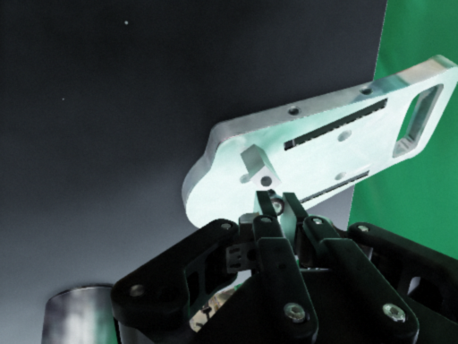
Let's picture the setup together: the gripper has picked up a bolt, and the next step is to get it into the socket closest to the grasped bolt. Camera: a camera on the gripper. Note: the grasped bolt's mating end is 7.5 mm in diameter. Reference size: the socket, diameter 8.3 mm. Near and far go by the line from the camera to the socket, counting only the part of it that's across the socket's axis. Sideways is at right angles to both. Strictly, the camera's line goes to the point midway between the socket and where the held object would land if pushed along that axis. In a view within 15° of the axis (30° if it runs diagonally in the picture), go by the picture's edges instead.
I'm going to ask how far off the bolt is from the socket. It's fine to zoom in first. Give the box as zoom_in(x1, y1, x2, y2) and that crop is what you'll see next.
zoom_in(210, 140, 310, 240)
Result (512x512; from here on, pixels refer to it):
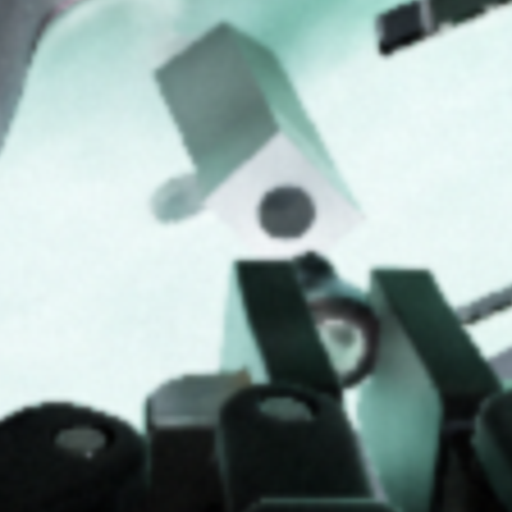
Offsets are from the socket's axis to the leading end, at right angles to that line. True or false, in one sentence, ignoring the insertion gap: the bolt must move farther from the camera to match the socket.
False, it must not move farther from the camera.
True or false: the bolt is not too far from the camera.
False
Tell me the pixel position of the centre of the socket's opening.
(286, 212)
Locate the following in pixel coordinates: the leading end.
(308, 278)
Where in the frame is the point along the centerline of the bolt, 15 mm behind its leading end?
(325, 319)
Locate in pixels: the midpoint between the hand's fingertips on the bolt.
(319, 337)
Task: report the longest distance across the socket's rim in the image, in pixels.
59
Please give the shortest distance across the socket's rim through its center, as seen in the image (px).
56
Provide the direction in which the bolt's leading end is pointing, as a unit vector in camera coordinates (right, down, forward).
[0.02, -0.25, 0.97]
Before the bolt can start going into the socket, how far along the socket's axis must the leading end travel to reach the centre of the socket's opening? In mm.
14.7 mm
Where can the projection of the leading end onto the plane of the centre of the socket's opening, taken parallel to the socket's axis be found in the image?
(294, 243)
